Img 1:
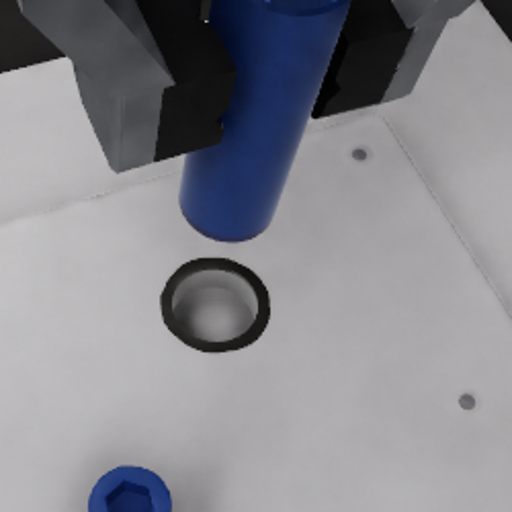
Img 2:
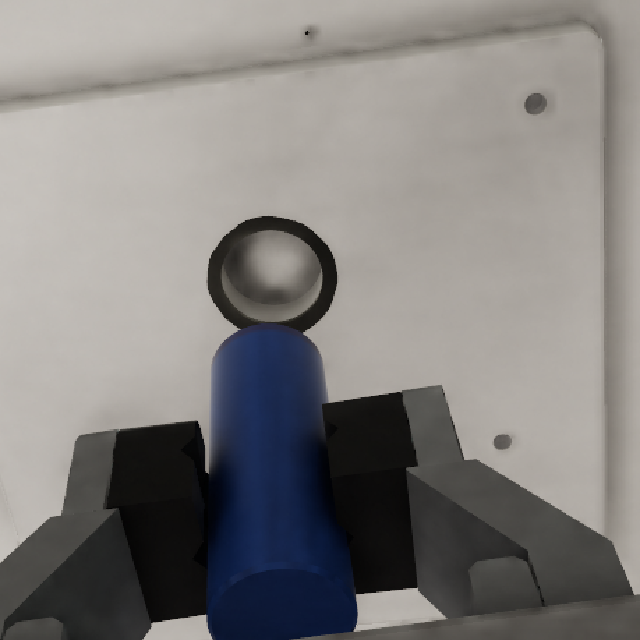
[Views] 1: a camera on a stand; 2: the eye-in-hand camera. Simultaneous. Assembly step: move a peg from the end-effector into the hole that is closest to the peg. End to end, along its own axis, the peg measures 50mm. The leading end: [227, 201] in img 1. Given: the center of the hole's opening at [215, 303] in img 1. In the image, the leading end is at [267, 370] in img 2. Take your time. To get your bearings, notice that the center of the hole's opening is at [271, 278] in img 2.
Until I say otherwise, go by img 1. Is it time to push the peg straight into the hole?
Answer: Not yet. Swing the peg's rear end 4.7° to the left and 3.0° further from the camera, pivoting on its leading end. Then guide it straight in.
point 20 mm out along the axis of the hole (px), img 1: [221, 247]
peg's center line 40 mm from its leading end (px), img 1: [274, 22]
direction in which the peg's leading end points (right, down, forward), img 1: [-0.14, 0.38, 0.91]
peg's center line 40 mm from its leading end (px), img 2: [278, 561]
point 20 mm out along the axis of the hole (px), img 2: [268, 331]
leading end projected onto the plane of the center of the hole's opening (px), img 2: [272, 277]
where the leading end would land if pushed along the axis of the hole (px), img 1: [215, 302]

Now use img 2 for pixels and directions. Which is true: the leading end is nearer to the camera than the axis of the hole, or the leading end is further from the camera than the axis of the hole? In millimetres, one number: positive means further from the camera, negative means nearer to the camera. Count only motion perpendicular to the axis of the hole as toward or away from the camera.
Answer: 0
